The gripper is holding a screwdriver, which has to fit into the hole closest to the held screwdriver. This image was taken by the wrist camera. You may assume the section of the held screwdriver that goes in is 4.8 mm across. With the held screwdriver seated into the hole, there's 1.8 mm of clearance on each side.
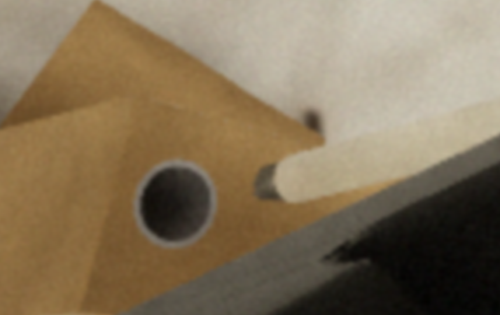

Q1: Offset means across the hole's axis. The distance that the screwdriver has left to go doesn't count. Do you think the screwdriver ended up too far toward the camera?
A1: Yes
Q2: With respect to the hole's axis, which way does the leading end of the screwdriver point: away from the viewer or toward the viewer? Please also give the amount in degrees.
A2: 0°
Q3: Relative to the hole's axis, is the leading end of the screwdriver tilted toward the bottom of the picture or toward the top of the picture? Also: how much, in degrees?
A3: 3° down
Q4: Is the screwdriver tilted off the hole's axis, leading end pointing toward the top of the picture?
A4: No
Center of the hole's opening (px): (176, 203)
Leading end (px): (258, 188)
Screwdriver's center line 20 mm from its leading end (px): (370, 158)
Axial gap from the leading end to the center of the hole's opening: 22.7 mm
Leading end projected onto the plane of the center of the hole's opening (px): (147, 207)
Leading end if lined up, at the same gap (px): (287, 184)
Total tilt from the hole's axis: 3°
